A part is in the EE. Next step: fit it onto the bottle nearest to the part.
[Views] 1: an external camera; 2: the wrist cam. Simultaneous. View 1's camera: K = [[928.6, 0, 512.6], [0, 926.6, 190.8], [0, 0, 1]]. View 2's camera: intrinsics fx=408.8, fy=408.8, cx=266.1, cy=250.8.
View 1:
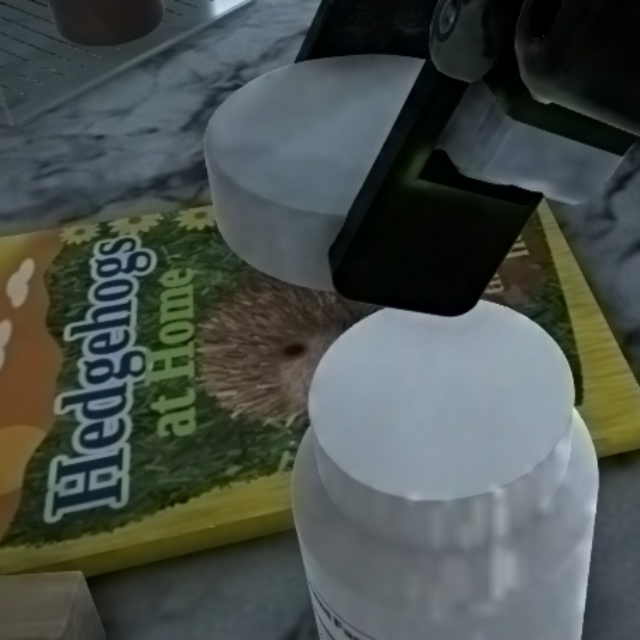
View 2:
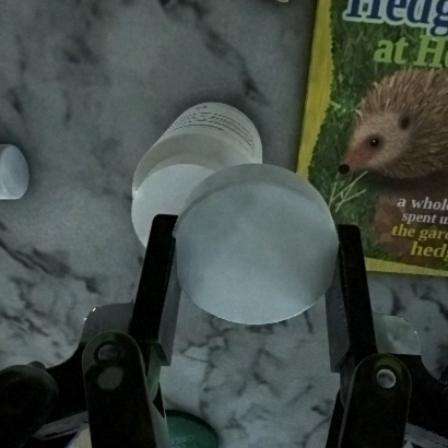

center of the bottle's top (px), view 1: [442, 386]
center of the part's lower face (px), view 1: [369, 193]
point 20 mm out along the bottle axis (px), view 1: [438, 292]
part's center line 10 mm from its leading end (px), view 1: [366, 140]
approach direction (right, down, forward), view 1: [-0.01, 0.80, 0.60]
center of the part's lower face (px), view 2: [255, 237]
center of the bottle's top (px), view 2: [190, 220]
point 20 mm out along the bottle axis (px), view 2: [180, 247]
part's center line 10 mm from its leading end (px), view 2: [255, 255]
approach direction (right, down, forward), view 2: [-0.01, -0.48, 0.87]
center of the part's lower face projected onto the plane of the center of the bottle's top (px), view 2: [256, 209]
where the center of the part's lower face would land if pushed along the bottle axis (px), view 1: [379, 295]
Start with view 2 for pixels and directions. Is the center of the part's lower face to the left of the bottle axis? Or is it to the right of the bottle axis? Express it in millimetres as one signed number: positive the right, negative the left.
21.9
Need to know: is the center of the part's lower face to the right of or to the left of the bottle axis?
right
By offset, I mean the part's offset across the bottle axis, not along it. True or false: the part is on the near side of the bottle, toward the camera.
True
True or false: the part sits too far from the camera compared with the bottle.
False
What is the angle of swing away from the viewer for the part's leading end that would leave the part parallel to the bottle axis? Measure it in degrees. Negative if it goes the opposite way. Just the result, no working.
2
